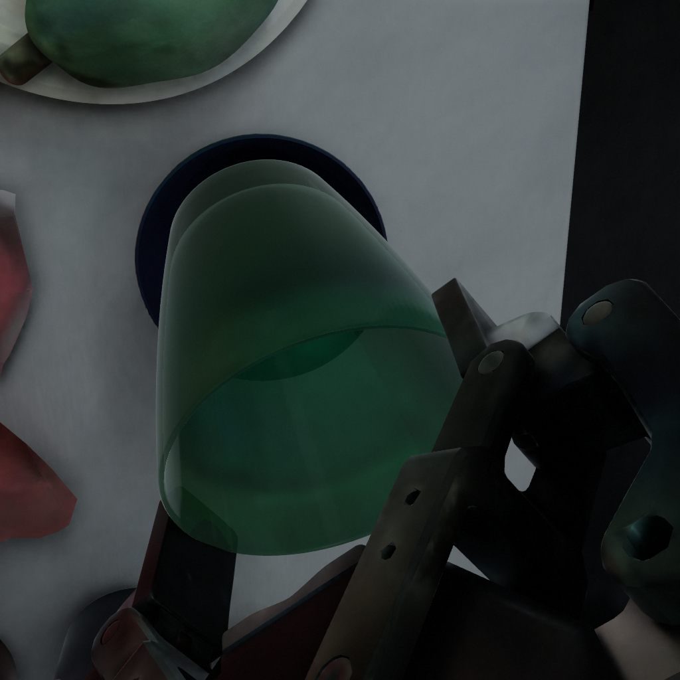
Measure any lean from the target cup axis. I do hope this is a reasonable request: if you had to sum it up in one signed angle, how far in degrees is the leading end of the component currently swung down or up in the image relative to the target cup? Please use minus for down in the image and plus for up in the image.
+24°
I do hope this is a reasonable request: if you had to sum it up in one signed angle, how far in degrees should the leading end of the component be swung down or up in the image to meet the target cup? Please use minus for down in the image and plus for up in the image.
-24°
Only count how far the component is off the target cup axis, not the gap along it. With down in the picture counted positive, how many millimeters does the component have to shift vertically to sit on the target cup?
11.9 mm
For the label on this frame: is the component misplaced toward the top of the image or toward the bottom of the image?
Top
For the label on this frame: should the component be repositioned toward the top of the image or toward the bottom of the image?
Bottom
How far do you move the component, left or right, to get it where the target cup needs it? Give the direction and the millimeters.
2.8 mm right
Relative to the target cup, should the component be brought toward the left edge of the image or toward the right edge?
It should be brought toward the right edge.
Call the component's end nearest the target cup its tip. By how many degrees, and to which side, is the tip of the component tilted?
10° to the left
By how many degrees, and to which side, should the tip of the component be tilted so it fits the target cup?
10° to the right
